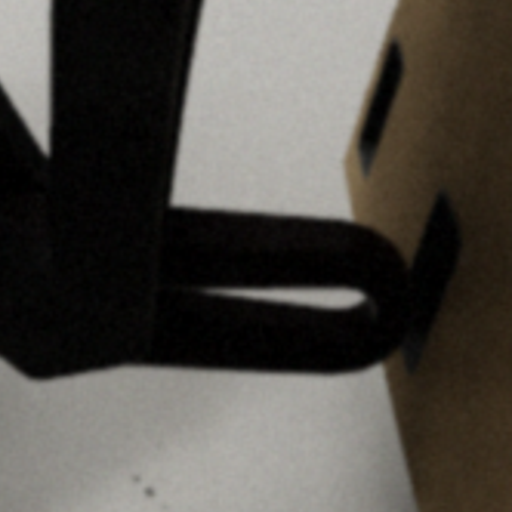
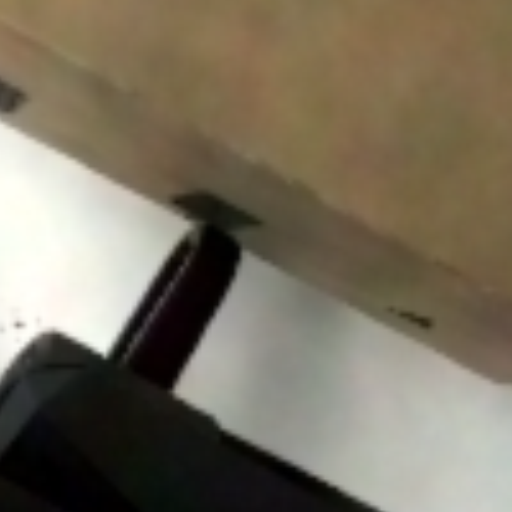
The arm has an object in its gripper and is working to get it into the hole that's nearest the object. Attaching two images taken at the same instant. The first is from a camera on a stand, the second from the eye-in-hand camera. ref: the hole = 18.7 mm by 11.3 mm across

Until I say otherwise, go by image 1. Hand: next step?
Tilt the object's rear end 4.1° toward the top of the picture and 8.1° to the near side, pivoting on its leading end. Shift the object 2.4 mm toward the top of the picture and 1.6 mm to the far side. Then push it straight in.
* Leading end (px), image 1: [411, 303]
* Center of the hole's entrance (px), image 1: [425, 283]
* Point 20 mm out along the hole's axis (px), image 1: [250, 258]
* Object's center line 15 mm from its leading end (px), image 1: [275, 295]
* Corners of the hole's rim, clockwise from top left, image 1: [441, 186], [461, 247], [411, 377], [395, 313]
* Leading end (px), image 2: [222, 229]
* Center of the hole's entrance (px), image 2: [214, 211]
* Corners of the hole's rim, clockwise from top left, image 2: [166, 199], [204, 190], [266, 224], [223, 230]
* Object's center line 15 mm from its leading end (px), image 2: [174, 310]
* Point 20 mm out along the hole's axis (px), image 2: [162, 325]
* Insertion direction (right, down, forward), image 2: [0.40, -0.88, 0.27]
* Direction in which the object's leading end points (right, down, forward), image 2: [0.50, -0.85, 0.16]
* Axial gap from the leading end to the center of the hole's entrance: 1.9 mm
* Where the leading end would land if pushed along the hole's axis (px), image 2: [227, 219]
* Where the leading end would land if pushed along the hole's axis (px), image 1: [427, 305]

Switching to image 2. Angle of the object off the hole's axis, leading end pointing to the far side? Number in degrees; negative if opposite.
-6.7

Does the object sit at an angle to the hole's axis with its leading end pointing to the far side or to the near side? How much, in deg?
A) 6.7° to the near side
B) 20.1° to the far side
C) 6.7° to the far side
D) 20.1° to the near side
A

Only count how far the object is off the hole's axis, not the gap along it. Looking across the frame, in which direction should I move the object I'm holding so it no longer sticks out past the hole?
To the left.

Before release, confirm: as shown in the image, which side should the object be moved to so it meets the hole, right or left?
Left
